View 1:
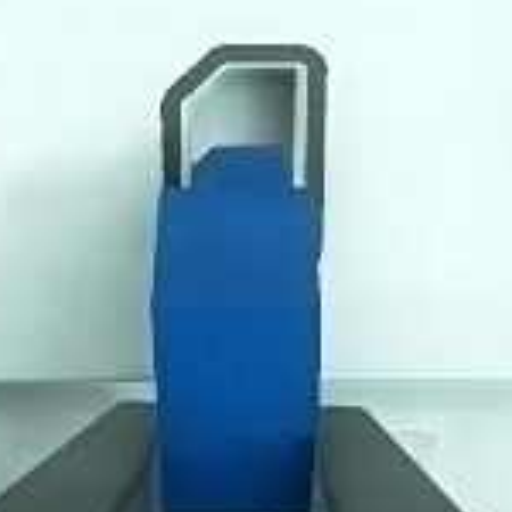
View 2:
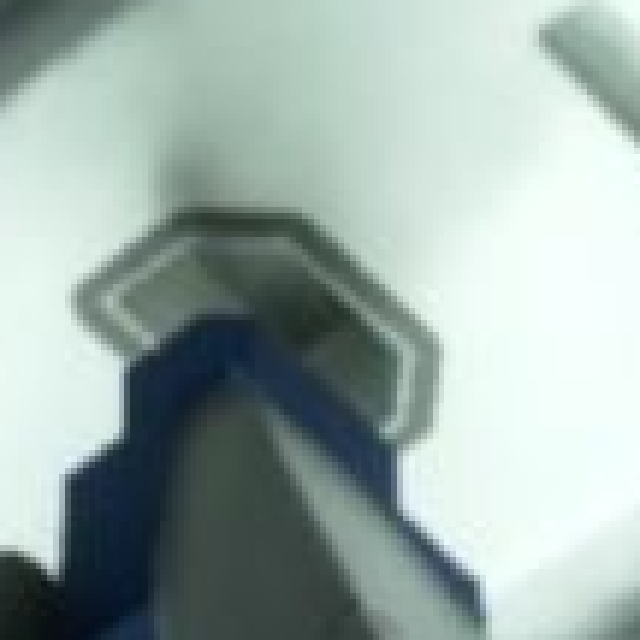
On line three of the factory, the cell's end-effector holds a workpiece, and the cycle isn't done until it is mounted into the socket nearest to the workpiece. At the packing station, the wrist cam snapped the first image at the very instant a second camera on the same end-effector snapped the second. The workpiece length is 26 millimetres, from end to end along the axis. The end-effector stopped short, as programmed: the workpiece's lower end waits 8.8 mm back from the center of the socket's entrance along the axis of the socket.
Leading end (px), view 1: [239, 227]
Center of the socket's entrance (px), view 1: [243, 163]
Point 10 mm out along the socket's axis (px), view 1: [243, 215]
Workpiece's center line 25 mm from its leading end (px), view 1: [238, 410]
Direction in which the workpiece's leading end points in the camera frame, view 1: [0.03, -0.65, 0.76]
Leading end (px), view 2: [272, 420]
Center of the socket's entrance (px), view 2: [277, 345]
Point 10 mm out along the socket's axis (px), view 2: [289, 455]
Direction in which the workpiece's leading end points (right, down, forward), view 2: [-0.02, -0.53, 0.85]
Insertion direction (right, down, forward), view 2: [-0.07, -0.58, 0.81]
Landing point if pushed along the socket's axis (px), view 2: [262, 325]
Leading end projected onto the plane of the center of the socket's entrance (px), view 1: [239, 180]
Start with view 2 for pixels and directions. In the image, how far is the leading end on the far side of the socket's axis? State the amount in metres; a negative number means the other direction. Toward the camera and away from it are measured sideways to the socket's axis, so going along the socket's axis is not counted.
-0.0017
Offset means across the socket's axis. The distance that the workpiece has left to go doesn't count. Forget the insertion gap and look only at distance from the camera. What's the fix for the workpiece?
Move it away from the camera.
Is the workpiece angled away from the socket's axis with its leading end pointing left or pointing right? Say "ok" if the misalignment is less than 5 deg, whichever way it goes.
ok
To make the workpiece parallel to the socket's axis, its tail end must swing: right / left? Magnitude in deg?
Right, 3 deg
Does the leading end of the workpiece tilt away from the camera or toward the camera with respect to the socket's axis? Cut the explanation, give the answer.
Away
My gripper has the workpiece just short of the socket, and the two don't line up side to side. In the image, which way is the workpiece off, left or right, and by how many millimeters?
Left, 0.8 mm
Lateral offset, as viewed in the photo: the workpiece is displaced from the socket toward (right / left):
Left
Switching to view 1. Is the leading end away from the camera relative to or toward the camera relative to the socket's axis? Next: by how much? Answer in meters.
Away, 0.0018 m
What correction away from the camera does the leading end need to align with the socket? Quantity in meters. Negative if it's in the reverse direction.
-0.0018
